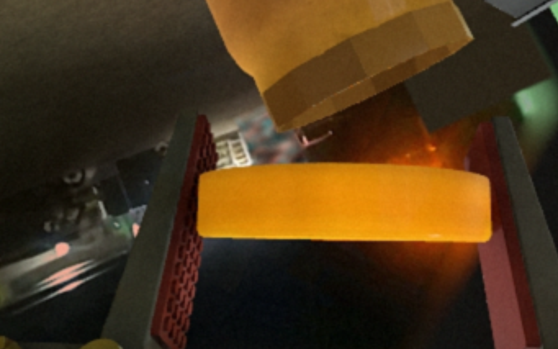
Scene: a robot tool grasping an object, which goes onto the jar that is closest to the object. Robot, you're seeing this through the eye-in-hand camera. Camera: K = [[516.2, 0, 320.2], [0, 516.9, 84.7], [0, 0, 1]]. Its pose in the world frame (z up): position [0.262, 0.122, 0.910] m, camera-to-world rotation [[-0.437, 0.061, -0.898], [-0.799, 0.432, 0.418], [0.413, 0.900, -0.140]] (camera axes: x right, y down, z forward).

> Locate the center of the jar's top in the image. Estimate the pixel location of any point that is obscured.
(374, 88)
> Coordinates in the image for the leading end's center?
(342, 182)
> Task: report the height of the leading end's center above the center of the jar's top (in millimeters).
21 mm
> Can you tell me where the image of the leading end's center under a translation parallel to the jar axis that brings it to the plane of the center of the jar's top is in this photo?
(309, 110)
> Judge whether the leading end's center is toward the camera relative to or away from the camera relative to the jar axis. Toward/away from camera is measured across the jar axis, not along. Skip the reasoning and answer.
Toward
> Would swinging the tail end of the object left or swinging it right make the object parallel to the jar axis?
Right
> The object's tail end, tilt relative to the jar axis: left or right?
Left
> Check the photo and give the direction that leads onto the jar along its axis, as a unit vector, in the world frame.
[0.00, 0.00, -1.00]
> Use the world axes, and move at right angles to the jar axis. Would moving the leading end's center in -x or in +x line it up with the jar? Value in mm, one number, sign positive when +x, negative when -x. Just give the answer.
-28
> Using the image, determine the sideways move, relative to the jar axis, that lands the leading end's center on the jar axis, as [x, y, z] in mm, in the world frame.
[-28.0, -9.5, 0.0]
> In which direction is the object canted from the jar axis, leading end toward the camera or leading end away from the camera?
Away
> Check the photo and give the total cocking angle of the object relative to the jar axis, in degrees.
26 degrees
